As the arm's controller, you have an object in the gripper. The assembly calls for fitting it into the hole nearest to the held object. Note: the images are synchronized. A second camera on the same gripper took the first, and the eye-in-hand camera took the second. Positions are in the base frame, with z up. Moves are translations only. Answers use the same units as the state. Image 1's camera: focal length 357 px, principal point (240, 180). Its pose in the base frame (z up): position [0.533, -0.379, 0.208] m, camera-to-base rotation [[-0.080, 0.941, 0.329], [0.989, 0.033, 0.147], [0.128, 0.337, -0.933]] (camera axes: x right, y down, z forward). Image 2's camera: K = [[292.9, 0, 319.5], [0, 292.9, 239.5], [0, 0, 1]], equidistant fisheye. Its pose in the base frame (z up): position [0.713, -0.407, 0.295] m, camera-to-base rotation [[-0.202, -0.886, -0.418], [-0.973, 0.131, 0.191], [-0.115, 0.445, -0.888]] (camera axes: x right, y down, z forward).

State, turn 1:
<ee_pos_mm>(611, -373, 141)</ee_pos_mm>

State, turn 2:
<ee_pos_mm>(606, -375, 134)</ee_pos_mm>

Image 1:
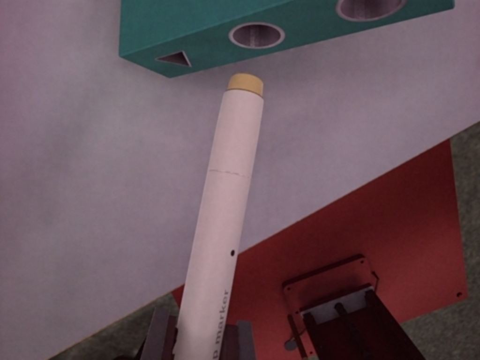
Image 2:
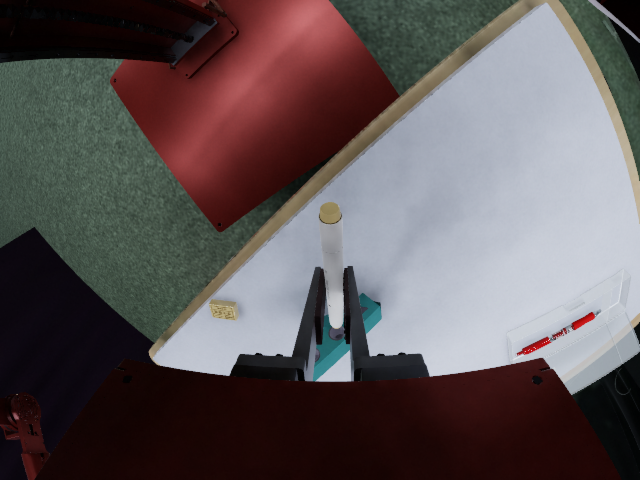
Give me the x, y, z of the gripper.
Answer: (606, -375, 134)

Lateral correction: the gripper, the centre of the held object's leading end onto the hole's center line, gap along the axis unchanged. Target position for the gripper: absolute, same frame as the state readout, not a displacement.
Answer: (605, -373, 137)

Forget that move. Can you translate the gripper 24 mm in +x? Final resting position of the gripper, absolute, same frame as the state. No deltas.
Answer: (630, -375, 134)
